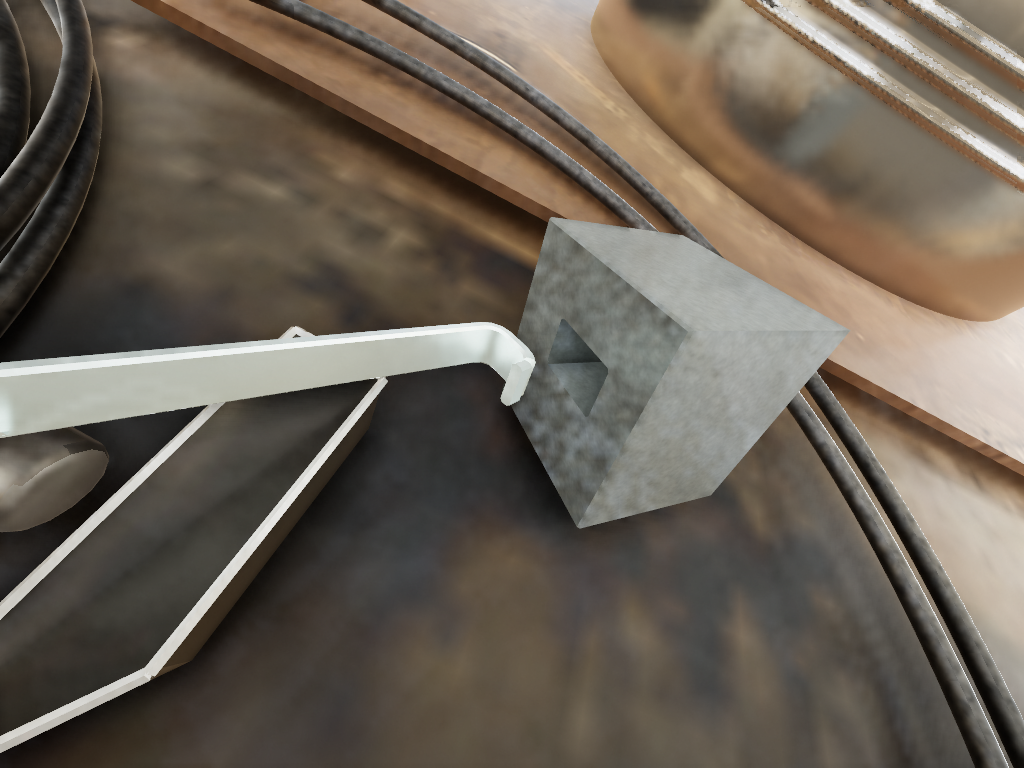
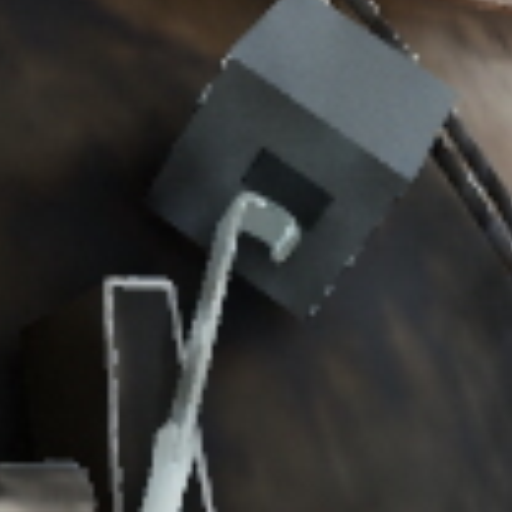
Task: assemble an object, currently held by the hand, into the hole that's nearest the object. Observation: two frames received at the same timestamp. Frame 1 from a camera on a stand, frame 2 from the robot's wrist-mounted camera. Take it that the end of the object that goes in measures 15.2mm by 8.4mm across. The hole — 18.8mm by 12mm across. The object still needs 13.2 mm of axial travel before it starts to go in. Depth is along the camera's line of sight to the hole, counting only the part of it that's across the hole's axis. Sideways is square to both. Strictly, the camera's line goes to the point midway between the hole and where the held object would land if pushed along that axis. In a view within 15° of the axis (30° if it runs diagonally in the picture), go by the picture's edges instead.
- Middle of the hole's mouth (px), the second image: (286, 190)
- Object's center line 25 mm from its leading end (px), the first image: (389, 379)
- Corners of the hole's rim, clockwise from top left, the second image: (262, 146), (335, 197), (309, 233), (238, 182)
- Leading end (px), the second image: (262, 214)
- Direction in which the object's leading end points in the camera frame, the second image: [0.16, -0.43, 0.89]

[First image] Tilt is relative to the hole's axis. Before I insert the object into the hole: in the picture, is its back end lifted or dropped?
Dropped
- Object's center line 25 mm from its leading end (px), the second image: (245, 296)
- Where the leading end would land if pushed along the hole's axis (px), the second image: (285, 182)
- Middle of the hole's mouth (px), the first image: (574, 366)

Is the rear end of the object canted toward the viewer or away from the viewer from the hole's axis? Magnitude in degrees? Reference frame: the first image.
14° toward

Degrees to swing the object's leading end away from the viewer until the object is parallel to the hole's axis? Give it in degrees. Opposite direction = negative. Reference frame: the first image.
-14

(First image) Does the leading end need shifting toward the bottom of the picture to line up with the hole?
Yes
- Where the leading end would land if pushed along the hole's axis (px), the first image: (574, 356)
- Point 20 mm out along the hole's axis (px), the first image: (482, 370)
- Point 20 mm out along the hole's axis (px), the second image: (250, 240)
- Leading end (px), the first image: (515, 358)

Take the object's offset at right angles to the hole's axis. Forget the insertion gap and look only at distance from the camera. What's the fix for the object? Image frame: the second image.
Move it away from the camera.

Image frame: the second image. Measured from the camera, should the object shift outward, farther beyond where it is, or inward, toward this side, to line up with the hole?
Outward
